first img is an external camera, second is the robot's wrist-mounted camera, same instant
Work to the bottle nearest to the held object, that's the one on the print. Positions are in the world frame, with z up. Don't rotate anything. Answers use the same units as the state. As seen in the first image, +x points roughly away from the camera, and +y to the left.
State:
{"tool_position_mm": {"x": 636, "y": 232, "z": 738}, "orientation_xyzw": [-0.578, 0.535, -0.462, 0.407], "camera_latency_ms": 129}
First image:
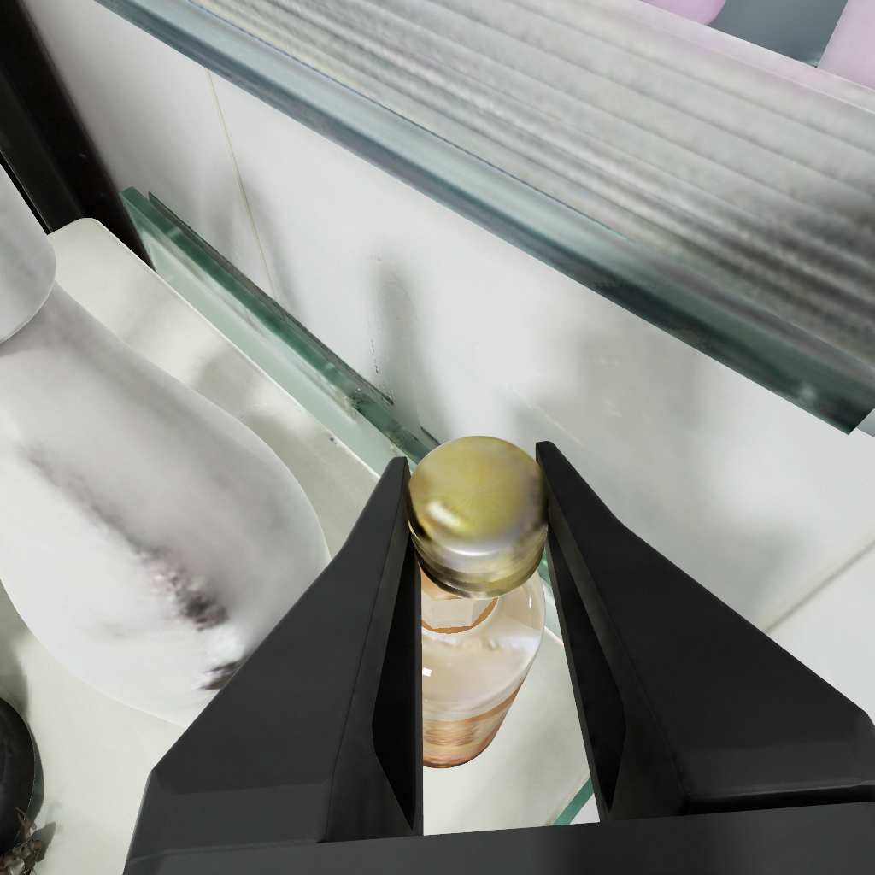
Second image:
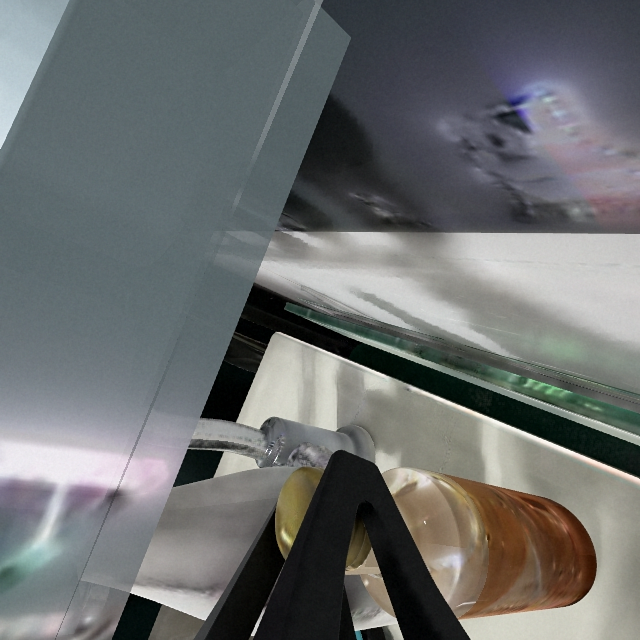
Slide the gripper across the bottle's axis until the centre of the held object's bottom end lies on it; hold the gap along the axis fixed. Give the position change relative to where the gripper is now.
{"x": -2, "y": 6, "z": 0}
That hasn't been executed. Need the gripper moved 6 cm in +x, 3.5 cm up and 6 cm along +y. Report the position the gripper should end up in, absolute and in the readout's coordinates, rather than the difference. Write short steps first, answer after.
Now at {"x": 636, "y": 232, "z": 738}
Move by {"x": 60, "y": 60, "z": 35}
x: 636 + 60 = 696
y: 232 + 60 = 292
z: 738 + 35 = 773
=> {"x": 696, "y": 292, "z": 773}
